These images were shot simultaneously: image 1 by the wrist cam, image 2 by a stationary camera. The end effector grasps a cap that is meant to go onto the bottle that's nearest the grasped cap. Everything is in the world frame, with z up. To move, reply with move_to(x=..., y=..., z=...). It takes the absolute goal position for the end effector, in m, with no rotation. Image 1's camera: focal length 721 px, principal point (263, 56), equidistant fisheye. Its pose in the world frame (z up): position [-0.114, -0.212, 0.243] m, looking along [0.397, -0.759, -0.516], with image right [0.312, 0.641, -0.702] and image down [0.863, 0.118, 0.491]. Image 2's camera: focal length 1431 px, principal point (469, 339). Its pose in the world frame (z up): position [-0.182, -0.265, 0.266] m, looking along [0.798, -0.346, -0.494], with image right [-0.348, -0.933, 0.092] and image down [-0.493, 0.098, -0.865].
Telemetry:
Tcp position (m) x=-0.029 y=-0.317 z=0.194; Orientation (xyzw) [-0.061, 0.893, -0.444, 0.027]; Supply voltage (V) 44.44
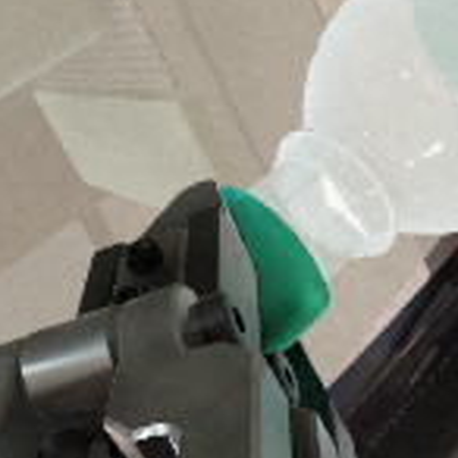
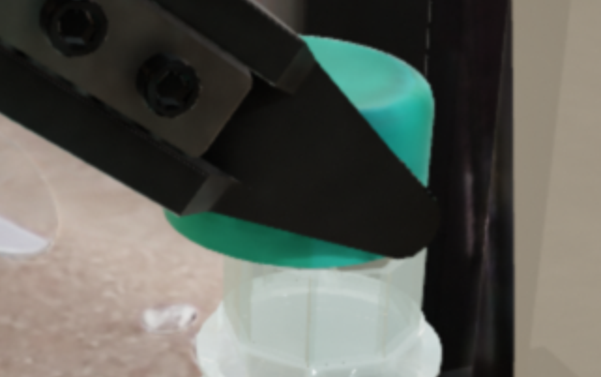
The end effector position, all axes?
x=-0.029 y=-0.317 z=0.194
